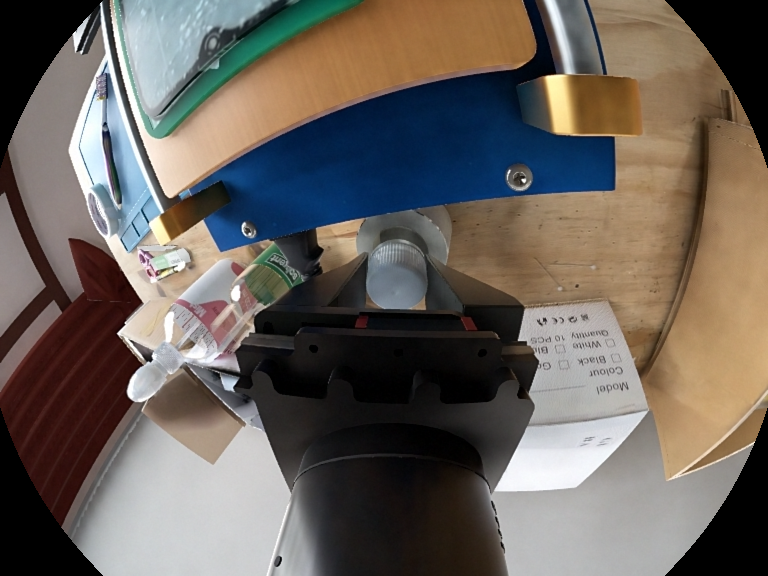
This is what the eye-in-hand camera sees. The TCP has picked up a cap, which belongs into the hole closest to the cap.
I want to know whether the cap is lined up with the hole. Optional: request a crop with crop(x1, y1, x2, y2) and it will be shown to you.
crop(350, 210, 460, 320)
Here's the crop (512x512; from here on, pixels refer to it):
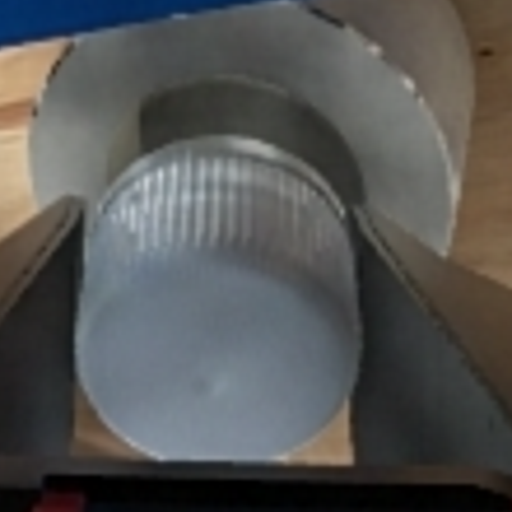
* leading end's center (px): (220, 251)
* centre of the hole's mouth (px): (233, 195)
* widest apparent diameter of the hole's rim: 267 px
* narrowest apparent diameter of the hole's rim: 222 px
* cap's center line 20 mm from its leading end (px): (218, 350)
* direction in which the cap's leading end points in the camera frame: [0.05, -0.61, 0.79]
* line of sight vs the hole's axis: 33 degrees
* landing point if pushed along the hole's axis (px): (236, 215)
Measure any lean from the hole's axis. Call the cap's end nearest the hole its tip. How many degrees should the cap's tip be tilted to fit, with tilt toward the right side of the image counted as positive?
12°
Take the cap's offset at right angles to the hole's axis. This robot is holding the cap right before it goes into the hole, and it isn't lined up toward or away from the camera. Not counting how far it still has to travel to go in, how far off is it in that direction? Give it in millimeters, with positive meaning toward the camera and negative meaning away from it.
-2.6 mm
